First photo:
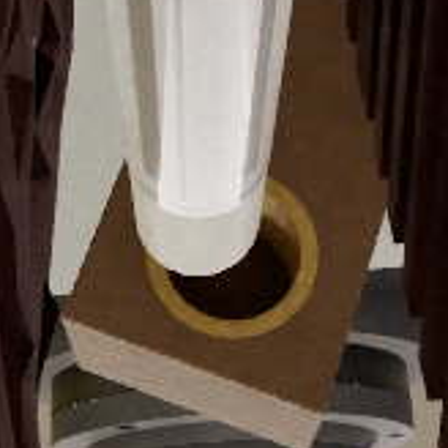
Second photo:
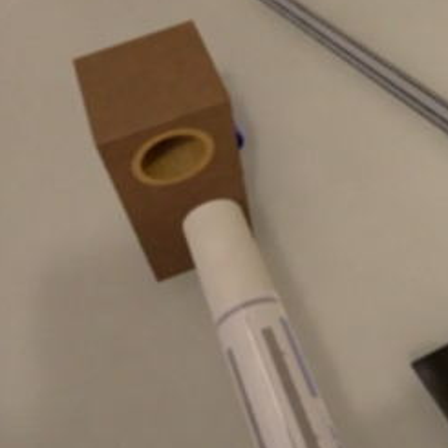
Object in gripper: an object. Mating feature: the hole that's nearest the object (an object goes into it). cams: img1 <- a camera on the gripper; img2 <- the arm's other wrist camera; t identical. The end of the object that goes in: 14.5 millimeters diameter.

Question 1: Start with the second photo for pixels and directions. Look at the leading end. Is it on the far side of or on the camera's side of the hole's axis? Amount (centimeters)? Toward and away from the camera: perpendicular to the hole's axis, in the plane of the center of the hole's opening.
0.4 cm to the camera's side

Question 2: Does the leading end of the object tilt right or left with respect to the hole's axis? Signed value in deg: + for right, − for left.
0

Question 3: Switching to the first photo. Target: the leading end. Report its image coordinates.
(197, 216)

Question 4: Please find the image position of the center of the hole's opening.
(231, 250)

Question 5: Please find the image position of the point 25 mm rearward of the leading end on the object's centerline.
(198, 143)

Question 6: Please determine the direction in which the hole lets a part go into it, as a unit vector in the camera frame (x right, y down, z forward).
[0.02, 0.48, 0.88]

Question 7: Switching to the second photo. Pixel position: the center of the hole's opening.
(173, 157)

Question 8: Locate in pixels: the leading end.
(210, 216)

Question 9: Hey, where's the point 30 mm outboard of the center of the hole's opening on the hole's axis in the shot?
(209, 254)

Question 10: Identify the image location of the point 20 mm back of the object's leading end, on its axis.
(239, 291)

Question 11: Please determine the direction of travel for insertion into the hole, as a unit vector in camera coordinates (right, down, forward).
[-0.31, -0.68, 0.67]

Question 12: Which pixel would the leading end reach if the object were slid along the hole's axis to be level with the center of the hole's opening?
(183, 145)

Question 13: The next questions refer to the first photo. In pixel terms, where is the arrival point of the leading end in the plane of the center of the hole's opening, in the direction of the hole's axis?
(197, 269)

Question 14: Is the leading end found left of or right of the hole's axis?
Left

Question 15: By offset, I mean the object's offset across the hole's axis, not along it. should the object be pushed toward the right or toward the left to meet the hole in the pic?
toward the right
